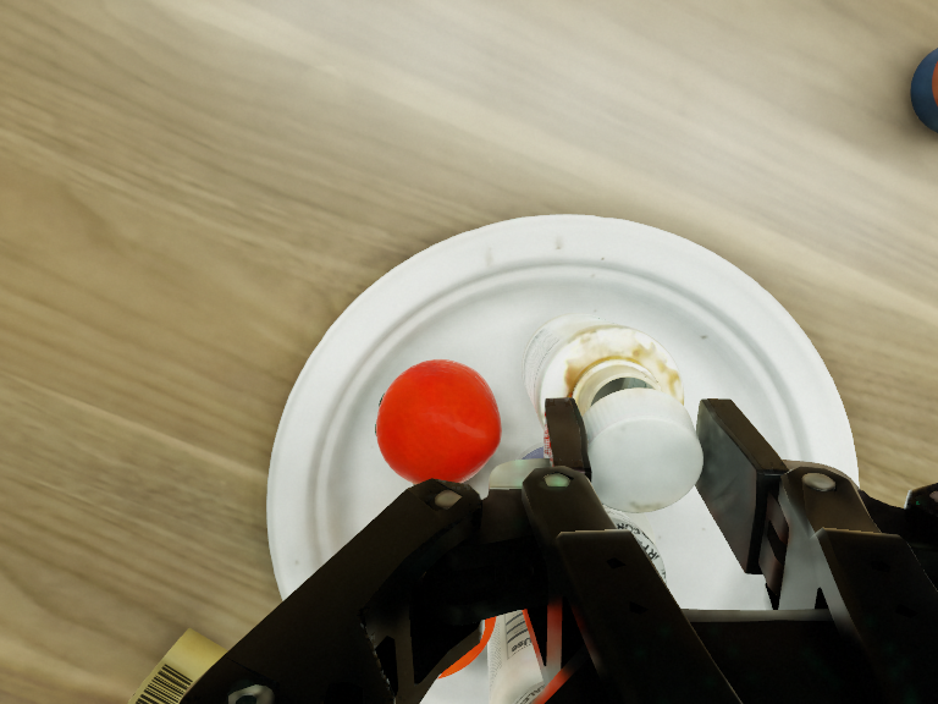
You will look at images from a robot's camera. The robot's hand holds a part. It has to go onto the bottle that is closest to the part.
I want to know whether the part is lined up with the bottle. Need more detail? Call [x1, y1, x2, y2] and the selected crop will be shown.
[510, 320, 750, 560]
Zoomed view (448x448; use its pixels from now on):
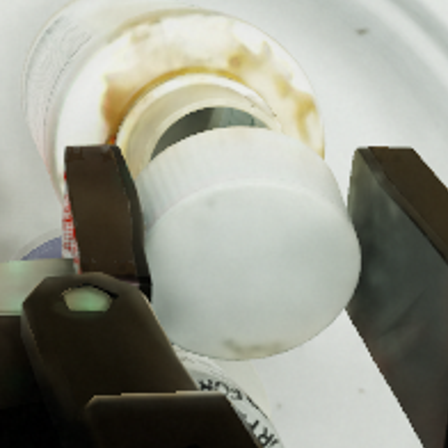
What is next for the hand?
Tilt the part's tail end 22° toward the top of the picture, pivoting on its leading end. Shift the part 3 mm to the right and 1 mm toward the top of the picture. Then slide it straight on.
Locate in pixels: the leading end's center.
[229, 218]
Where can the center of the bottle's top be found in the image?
[217, 174]
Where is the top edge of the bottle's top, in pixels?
[219, 97]
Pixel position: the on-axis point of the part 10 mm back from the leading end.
[245, 269]
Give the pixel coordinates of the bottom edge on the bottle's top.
[215, 251]
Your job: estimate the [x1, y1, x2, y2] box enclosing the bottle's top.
[140, 99, 295, 250]
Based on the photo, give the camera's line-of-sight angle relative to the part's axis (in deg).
37°
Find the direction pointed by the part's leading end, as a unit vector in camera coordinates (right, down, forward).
[0.01, -0.49, 0.87]
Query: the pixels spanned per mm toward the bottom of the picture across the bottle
7.2
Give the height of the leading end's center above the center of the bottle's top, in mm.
21 mm
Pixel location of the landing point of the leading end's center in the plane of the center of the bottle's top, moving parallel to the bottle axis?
[197, 183]
